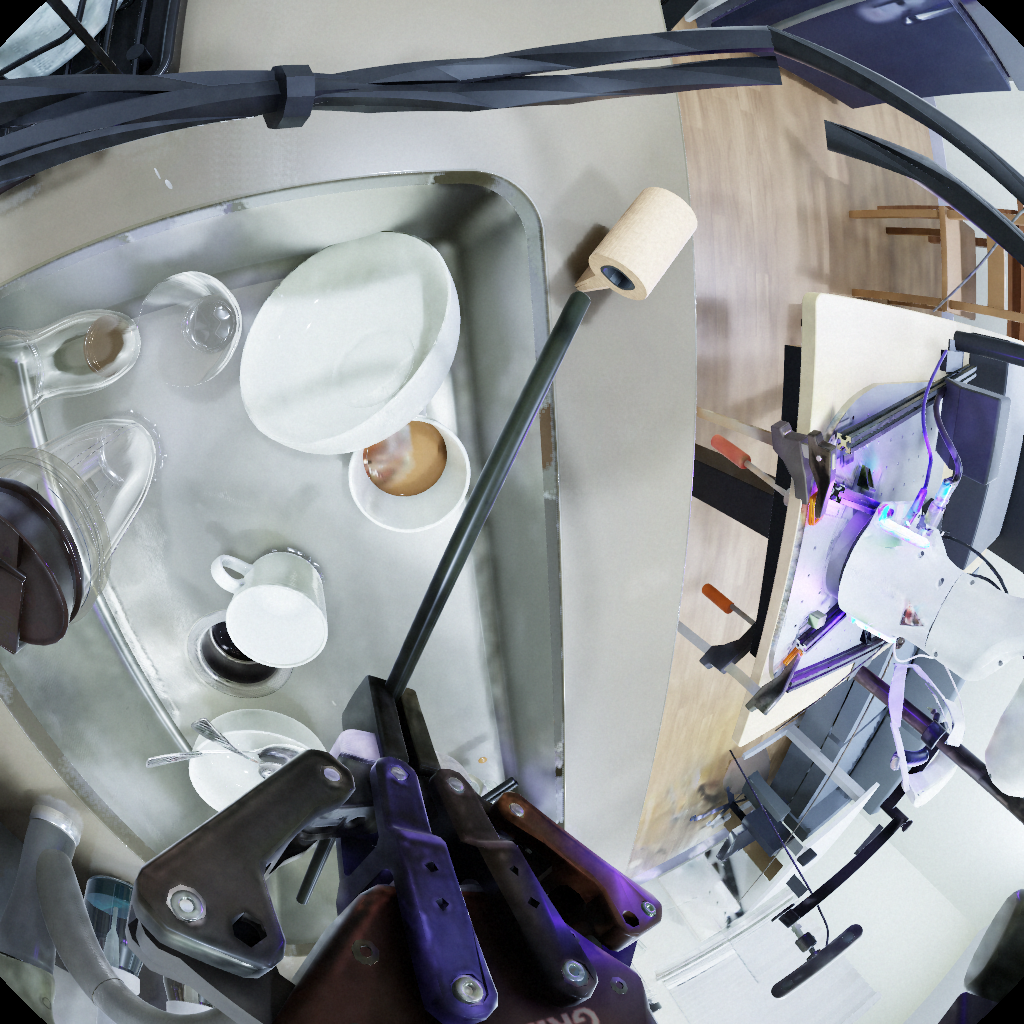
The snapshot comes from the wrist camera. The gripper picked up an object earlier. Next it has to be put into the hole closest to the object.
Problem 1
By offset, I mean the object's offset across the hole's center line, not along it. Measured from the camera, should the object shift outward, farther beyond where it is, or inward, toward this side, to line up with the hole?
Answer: Outward

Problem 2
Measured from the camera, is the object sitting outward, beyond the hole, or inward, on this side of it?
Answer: Inward

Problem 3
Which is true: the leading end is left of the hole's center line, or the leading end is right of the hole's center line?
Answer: Left

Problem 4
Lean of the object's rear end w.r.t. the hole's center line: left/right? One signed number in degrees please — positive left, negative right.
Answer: -8.0

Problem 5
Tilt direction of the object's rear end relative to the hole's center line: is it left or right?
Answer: Right

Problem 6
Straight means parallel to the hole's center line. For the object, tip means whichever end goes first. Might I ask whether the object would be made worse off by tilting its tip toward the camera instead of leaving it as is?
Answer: No

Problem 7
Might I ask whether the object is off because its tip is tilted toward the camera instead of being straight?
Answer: No

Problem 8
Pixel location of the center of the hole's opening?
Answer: (617, 278)

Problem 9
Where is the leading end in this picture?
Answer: (581, 296)

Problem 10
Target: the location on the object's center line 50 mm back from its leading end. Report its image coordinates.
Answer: (531, 398)

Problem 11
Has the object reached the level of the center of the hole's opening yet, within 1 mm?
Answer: No

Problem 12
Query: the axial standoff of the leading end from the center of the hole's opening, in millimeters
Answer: 18.2 mm

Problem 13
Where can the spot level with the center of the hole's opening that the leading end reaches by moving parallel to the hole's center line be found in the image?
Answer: (606, 263)

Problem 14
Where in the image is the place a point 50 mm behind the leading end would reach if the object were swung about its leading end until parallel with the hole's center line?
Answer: (507, 398)
